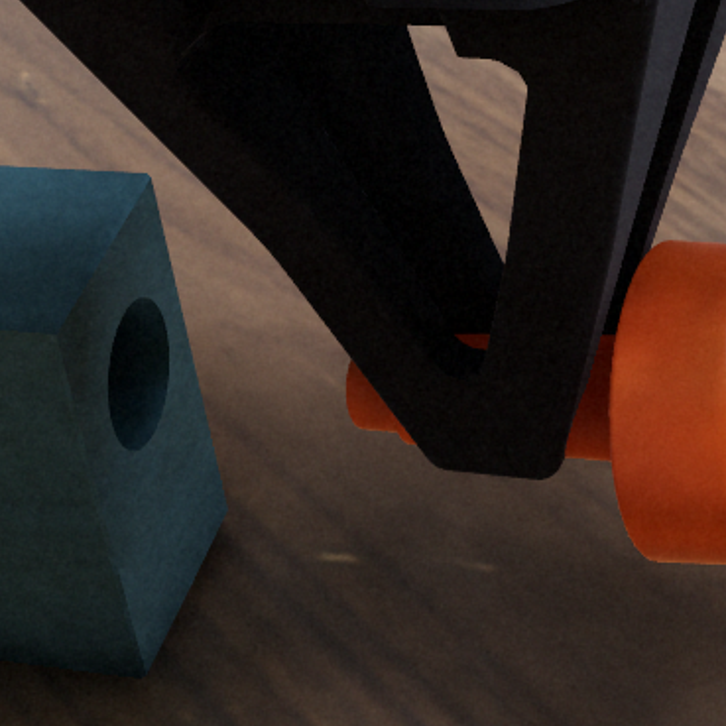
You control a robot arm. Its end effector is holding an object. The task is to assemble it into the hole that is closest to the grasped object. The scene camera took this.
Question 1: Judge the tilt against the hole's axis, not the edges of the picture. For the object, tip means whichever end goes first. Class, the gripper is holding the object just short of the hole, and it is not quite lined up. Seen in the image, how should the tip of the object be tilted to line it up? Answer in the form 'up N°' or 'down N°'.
up 2°
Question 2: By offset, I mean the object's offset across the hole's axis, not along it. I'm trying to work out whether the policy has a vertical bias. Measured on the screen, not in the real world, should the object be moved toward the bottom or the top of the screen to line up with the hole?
Bottom
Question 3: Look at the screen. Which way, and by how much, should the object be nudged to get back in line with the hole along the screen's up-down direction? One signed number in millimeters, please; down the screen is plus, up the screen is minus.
+0.7 mm
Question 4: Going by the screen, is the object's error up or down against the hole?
The error is up on the screen.
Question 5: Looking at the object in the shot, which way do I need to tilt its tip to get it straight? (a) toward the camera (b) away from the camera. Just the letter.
a
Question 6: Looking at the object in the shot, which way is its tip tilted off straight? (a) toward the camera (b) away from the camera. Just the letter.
b
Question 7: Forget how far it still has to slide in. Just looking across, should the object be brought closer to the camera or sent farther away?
farther away
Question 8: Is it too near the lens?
Yes
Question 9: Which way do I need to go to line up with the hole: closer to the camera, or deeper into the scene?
Deeper into the scene.
